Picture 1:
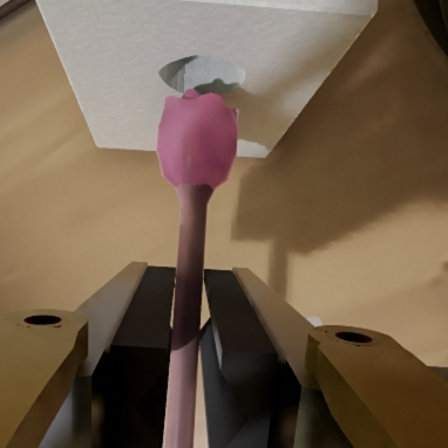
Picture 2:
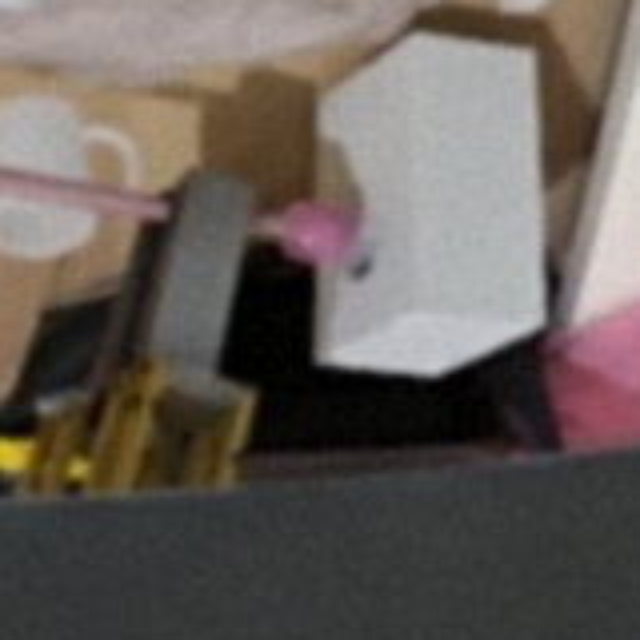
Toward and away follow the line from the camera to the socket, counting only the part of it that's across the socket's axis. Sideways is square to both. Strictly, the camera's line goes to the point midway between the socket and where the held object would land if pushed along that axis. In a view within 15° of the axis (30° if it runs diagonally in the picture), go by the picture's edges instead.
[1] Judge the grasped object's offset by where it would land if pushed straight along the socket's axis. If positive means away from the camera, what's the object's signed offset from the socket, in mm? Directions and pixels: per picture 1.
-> +3.2 mm

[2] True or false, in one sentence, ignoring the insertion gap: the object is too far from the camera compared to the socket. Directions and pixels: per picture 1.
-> True, it is too far from the camera.
